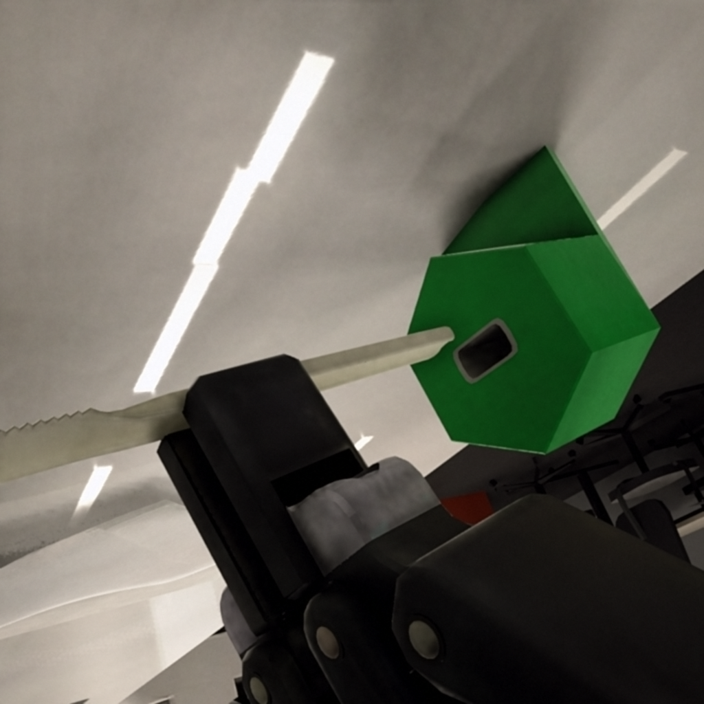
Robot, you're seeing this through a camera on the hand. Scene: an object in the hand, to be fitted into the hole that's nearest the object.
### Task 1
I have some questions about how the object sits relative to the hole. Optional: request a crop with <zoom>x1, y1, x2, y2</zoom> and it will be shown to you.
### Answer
<zoom>270, 180, 530, 440</zoom>
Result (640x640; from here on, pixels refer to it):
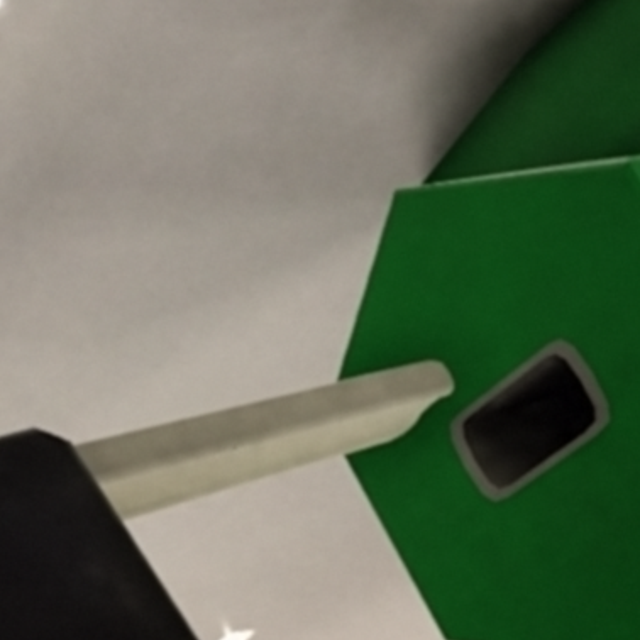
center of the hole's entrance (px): (526, 423)
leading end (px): (425, 396)
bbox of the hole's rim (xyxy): [462, 354, 595, 487]
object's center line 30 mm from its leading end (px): (206, 457)
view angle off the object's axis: 40°
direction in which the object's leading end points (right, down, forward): [0.71, -0.18, 0.68]
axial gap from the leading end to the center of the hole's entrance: 9.7 mm
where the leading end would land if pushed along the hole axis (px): (487, 379)
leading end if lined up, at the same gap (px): (465, 441)

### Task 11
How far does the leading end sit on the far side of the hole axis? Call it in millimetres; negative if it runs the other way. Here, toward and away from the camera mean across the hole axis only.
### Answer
3.2

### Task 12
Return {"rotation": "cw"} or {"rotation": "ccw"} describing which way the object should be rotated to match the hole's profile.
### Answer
{"rotation": "cw"}

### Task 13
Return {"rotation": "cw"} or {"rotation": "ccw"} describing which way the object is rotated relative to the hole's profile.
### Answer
{"rotation": "ccw"}

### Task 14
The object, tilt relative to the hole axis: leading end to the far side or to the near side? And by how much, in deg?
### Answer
far side, 1°

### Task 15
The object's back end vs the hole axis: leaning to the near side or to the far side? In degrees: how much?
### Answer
near side, 1°

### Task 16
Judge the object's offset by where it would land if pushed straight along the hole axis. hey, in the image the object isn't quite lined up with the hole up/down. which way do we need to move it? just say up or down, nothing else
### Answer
down

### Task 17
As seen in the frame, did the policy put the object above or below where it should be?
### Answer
Above
